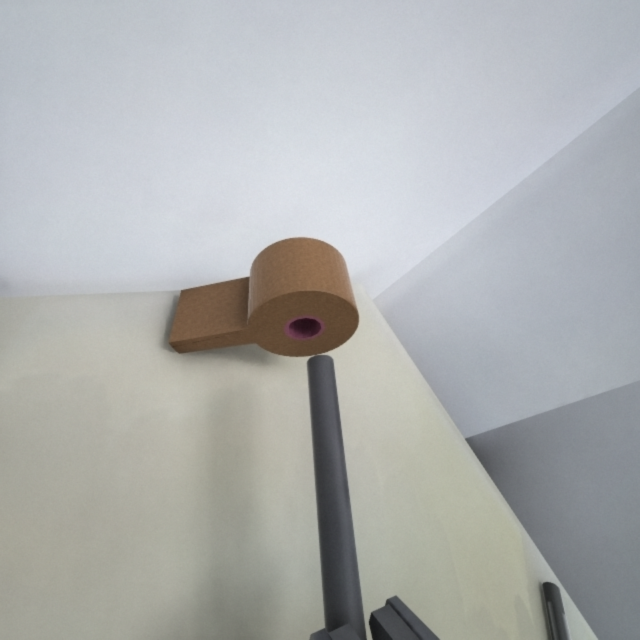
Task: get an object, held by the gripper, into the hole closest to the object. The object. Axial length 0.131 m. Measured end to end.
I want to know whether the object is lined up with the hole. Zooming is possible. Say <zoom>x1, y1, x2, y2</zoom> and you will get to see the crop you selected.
<zoom>220, 250, 420, 450</zoom>
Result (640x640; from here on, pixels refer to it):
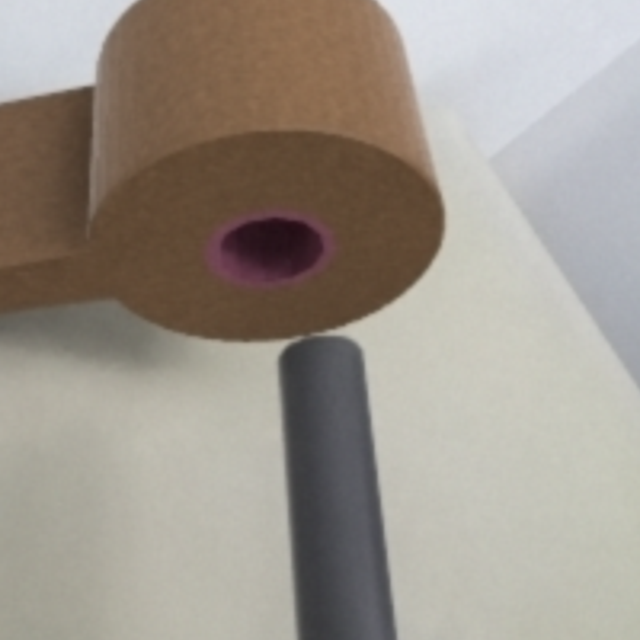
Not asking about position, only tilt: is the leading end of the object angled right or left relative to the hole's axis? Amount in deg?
right, 2 degrees
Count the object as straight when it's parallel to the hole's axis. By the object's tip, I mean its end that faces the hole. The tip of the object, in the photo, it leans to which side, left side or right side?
right
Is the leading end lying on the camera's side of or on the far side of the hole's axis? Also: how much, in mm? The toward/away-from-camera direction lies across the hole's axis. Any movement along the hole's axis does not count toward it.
camera's side, 5.3 mm
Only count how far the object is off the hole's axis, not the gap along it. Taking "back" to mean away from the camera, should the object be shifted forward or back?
back
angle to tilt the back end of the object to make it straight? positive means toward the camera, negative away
+7°
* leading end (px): (319, 347)
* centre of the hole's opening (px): (270, 251)
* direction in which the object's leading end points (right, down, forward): [-0.09, -0.86, 0.50]
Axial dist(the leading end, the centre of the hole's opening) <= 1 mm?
no
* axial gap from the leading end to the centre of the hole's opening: 19.8 mm
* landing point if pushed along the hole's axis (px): (304, 224)
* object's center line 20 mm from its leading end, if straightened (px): (339, 498)
